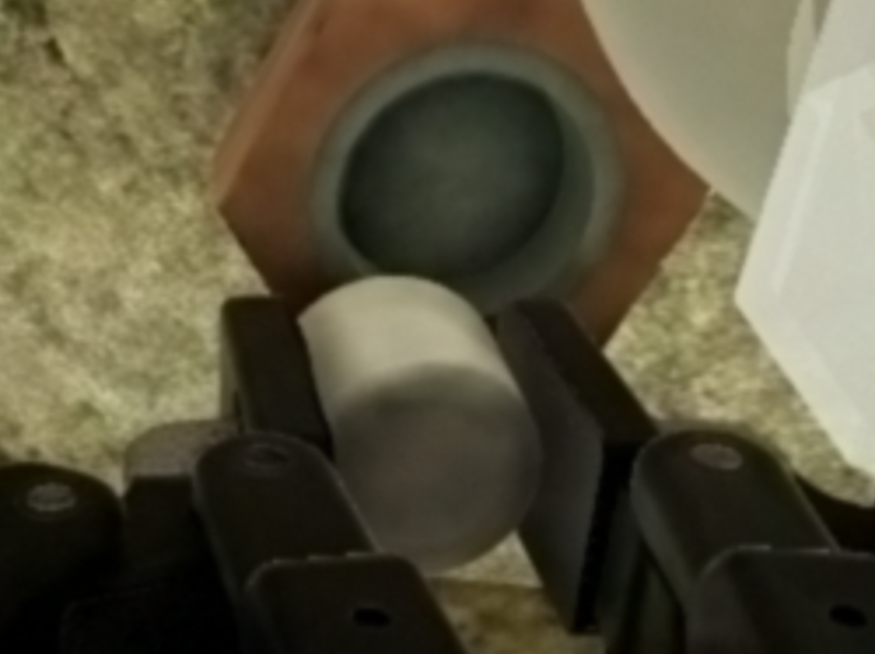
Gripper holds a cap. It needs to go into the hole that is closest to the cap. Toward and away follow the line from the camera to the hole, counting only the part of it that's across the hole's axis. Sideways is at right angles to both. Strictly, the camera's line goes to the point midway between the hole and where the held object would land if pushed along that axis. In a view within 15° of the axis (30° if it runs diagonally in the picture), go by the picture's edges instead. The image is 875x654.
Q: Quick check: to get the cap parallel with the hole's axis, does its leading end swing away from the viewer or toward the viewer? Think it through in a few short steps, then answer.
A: Leading end at (383,380)
20 mm back along its center line: (412,461)
If it were straight, that would be at (409,451)
The difference has a component of 10.9 px away from the viewer
At about 8.61 px/mm, that's 10.9 / 8.61 = 1.3 mm
Its tail end leans asin(1.3 / 20) = 4° that way, so its leading end points toward the viewer
Final answer: Away
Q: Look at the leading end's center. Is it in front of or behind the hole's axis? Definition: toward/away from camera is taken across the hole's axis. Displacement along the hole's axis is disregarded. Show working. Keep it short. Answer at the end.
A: Leading end at (383,380), hole at (464,199)
Gap along the axis ≈ 9.0 mm
Pushed straight in, it lands at (374,353)
Its miss has a component of 97.3 px away from the viewer
Scale that way ≈ 7.82 px/mm
Offset = 97.3 / 7.82 = 12.4 mm
Final answer: Behind
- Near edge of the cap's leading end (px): (335,288)
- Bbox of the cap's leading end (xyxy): [270, 274, 497, 479]
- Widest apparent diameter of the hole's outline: 265 px
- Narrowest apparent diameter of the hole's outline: 240 px
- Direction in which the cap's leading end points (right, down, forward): [0.01, -0.46, 0.89]
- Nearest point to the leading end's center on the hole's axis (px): (479,220)
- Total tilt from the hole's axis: 4 degrees
